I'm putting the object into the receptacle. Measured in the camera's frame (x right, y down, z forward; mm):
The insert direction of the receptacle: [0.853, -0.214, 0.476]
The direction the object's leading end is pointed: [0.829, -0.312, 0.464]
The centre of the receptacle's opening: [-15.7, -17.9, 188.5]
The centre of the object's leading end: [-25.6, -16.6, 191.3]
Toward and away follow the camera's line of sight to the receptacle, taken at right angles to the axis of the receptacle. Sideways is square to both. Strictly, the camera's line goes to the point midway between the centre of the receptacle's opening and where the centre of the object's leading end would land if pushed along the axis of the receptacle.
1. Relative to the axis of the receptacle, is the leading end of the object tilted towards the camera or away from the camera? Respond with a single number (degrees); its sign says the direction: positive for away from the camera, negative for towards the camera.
0
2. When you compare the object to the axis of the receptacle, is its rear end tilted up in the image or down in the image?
Down
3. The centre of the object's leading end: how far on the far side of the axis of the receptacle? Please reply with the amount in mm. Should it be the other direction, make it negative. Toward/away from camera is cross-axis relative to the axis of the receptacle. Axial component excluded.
7.2
